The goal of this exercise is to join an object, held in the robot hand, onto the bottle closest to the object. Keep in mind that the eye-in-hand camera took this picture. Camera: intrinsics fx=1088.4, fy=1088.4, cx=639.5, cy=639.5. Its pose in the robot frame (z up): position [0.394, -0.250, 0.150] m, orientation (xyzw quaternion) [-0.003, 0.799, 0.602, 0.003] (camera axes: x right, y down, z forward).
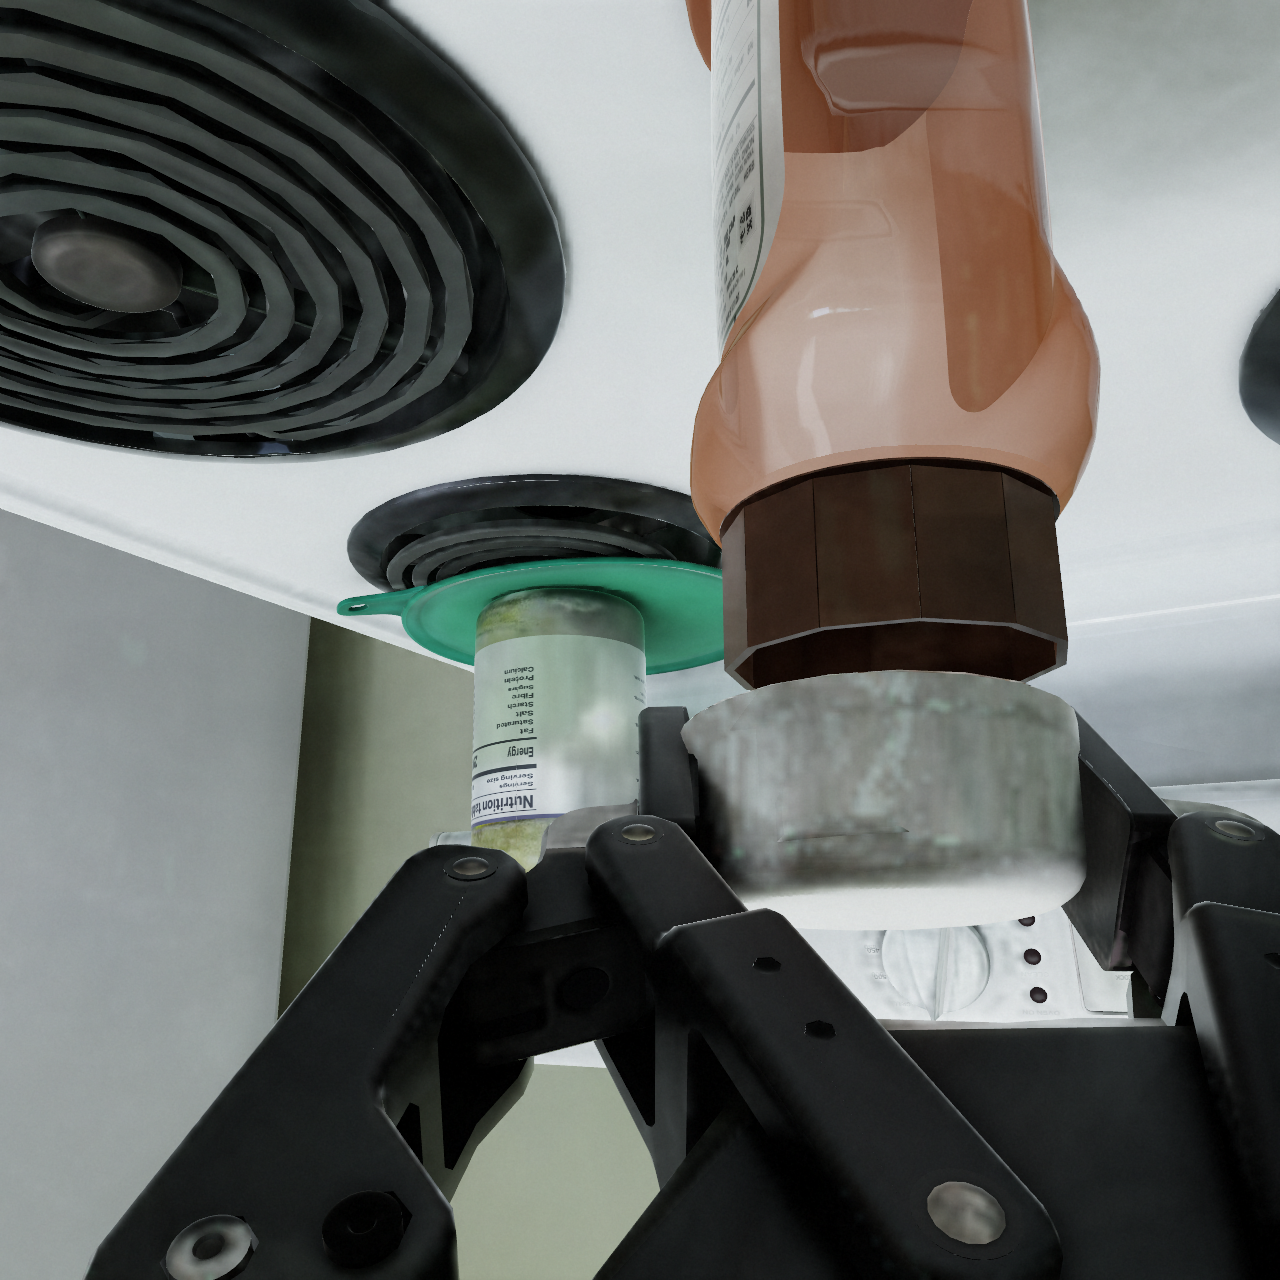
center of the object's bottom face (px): (871, 735)
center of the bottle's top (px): (893, 668)
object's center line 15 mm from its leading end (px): (878, 841)
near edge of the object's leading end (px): (864, 669)
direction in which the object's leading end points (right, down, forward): [0.01, -0.93, 0.37]

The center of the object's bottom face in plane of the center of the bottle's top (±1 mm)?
no
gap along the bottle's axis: 9.5 mm
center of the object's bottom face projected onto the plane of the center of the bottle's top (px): (867, 669)

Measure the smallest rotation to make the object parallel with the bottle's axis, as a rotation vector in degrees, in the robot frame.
[-6, 0, 0]

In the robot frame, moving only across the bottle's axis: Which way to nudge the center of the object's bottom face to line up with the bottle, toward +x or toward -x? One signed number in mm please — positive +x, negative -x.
-3.5

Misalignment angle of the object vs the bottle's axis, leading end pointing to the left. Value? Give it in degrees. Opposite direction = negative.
1.1

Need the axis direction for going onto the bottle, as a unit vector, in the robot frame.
[0.00, 0.00, -1.00]

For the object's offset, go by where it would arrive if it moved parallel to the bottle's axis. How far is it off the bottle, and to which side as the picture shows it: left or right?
3.6 mm to the left

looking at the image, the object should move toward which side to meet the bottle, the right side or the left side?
the right side

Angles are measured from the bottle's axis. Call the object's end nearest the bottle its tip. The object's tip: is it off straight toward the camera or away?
Away, by 5.8°.

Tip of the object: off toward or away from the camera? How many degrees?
Away, 5.8°
